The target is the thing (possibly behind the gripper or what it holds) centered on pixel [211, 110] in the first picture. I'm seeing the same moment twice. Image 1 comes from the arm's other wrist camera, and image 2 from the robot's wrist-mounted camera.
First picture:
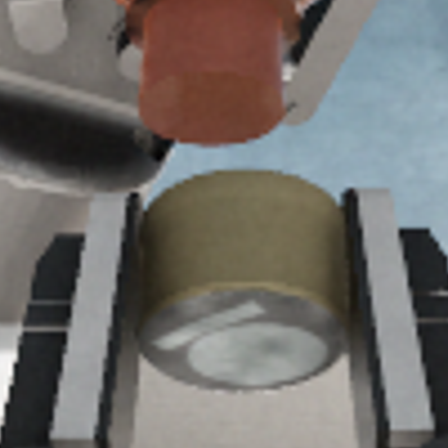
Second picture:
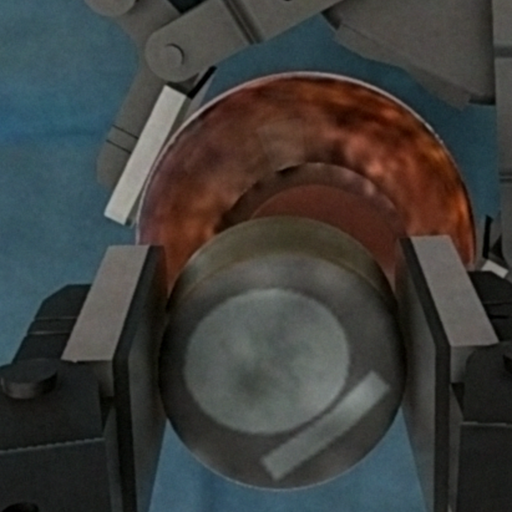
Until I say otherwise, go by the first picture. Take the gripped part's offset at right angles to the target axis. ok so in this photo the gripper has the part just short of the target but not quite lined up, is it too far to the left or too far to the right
too far to the right
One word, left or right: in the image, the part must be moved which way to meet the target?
left
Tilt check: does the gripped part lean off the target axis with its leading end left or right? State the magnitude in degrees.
right, 0.1 degrees
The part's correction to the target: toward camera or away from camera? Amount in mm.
Away from camera, 5.7 mm.
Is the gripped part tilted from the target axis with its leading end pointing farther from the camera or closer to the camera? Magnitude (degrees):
farther, 8.2 degrees
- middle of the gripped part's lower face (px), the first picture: [243, 228]
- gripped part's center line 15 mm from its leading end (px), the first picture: [243, 327]
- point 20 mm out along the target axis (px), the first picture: [208, 226]
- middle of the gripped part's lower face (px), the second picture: [282, 330]
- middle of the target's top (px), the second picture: [317, 270]
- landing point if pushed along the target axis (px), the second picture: [281, 308]
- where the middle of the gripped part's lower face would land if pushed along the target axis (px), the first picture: [244, 93]
